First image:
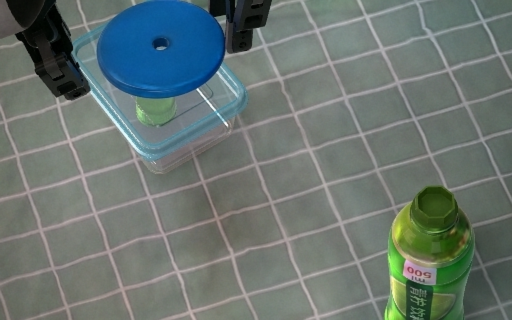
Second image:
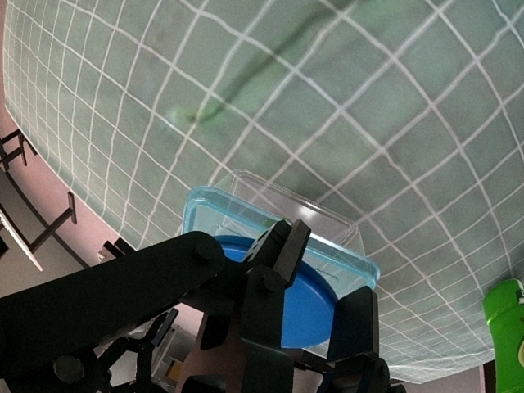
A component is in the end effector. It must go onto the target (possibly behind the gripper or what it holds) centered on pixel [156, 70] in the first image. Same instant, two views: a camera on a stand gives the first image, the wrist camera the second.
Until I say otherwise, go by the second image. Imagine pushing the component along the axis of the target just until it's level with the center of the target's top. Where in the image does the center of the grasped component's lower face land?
(265,275)
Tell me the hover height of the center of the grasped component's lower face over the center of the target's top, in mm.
18 mm
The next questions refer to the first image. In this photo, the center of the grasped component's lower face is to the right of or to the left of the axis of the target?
Right
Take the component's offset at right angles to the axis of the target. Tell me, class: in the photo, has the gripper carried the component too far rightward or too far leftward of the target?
It has carried it too far rightward.
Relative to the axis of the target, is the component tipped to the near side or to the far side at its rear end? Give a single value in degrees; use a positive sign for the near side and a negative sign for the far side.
-7
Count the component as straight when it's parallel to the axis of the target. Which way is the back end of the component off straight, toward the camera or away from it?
Away from the camera, by 7°.
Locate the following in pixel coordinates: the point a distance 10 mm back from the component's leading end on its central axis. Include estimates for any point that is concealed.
(160,44)
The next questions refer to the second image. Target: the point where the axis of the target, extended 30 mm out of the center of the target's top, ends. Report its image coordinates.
(251,316)
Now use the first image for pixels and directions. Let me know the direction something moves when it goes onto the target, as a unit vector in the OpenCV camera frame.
[0.02, 0.55, 0.84]
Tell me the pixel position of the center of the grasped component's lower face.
(161,52)
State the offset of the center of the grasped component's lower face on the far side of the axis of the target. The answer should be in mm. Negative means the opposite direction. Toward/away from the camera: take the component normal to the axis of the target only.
5
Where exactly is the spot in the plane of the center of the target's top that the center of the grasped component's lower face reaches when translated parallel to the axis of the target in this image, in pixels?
(163,65)
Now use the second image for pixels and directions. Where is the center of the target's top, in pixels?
(263,281)
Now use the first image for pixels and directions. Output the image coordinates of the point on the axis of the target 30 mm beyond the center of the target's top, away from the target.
(153,49)
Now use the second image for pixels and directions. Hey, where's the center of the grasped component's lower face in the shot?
(258,297)
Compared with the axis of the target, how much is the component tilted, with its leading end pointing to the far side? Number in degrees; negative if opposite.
4
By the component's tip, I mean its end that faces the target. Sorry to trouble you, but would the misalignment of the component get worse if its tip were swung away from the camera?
Yes
